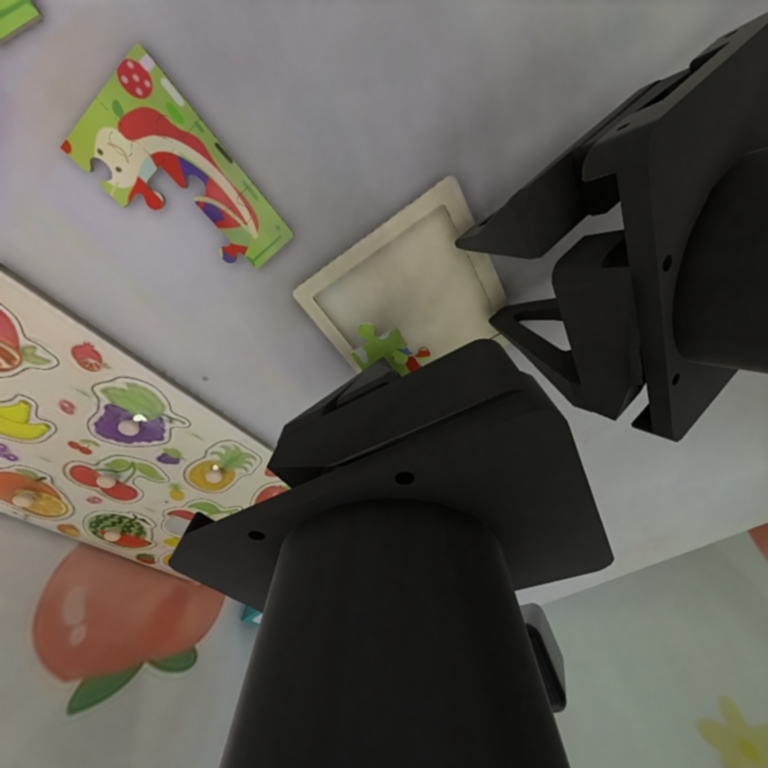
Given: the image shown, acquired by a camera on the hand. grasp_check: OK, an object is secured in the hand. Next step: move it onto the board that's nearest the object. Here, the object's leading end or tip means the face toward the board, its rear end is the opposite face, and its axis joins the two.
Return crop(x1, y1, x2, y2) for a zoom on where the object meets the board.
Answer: crop(180, 50, 630, 500)
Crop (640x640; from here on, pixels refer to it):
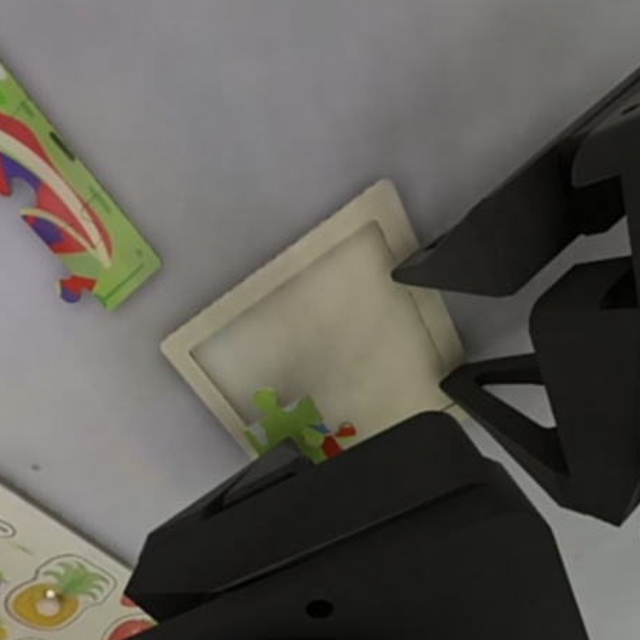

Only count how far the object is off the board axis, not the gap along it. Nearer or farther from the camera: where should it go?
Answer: nearer

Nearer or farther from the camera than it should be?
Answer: farther
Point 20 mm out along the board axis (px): [339, 391]
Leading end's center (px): [295, 442]
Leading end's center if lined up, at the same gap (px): [346, 407]

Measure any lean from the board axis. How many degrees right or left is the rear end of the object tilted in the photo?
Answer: 8° left.
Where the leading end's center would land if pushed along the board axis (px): [288, 406]
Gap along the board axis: 36.0 mm
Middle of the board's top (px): [331, 375]

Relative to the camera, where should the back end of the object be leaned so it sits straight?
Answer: Away from the camera

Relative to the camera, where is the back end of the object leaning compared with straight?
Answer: Toward the camera

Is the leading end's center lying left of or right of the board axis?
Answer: Left

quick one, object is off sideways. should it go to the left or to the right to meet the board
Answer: to the right
